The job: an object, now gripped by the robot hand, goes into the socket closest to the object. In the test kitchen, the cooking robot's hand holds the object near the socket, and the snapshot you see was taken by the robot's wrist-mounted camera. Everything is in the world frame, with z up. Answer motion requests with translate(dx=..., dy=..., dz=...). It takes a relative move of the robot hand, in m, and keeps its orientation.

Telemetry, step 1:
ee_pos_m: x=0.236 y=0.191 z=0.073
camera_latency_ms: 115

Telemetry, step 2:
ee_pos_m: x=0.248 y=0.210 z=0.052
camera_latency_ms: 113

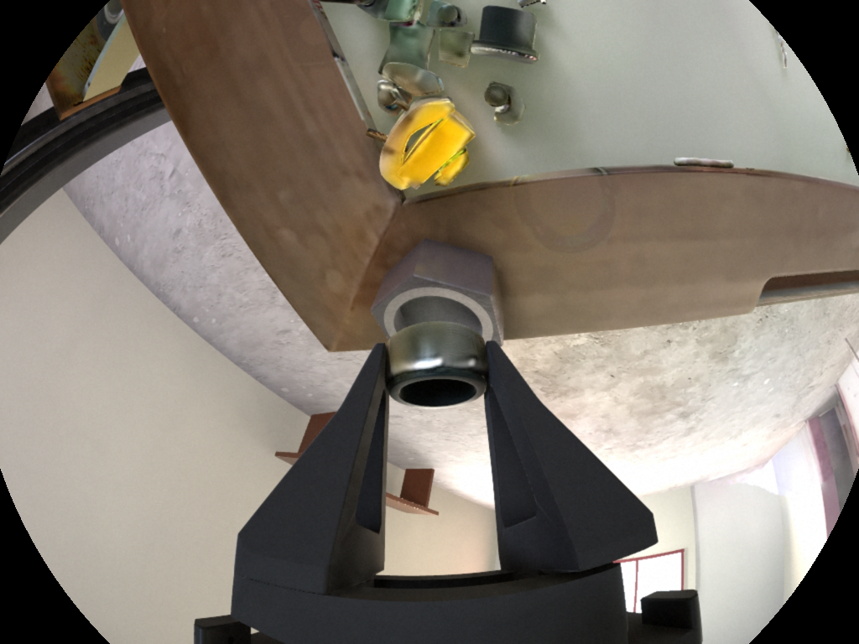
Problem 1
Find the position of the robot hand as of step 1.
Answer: x=0.236 y=0.191 z=0.073
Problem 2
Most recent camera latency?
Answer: 113 ms
